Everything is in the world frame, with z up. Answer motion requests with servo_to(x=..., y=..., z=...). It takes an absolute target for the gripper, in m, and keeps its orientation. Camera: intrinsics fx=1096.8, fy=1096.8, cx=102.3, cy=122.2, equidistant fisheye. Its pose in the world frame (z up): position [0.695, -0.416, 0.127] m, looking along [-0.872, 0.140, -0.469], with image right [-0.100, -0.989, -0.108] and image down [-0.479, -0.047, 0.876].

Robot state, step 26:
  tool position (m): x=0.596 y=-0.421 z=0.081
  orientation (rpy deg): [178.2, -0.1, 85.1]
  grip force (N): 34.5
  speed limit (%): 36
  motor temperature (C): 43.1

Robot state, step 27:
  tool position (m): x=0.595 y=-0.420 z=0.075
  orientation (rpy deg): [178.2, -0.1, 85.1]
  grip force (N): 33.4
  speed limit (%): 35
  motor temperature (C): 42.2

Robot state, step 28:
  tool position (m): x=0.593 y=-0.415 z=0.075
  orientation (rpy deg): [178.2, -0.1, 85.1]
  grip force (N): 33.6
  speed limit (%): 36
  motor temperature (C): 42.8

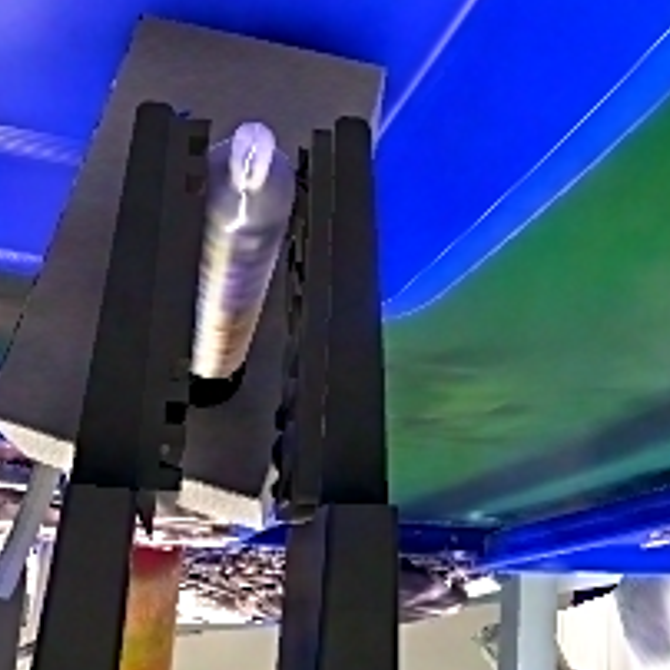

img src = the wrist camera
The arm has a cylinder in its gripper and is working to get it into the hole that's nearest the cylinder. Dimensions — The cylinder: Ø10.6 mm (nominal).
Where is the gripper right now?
x=0.593 y=-0.415 z=0.075
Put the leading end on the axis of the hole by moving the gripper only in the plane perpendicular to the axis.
servo_to(x=0.593, y=-0.413, z=0.075)
